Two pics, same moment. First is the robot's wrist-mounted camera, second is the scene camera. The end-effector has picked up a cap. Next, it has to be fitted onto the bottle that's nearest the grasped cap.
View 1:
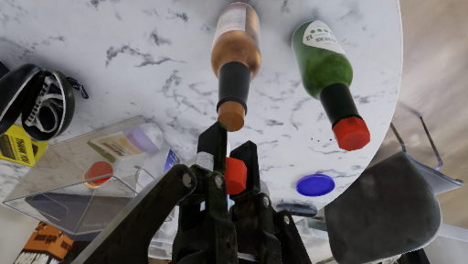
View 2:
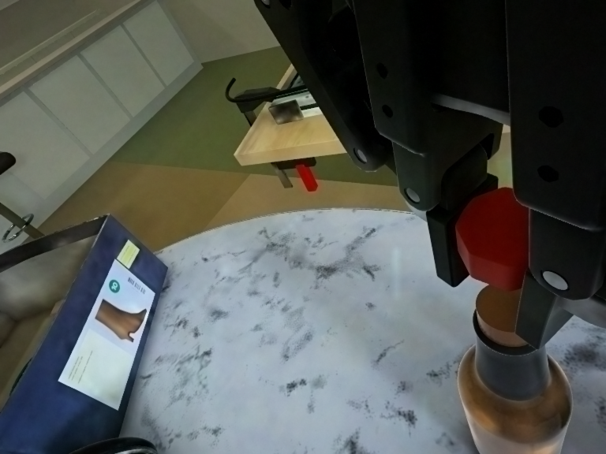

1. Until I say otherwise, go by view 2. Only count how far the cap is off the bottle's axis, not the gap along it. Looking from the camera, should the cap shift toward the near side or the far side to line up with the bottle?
Far side

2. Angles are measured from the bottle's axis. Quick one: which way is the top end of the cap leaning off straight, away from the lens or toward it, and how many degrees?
Toward the lens, 8°
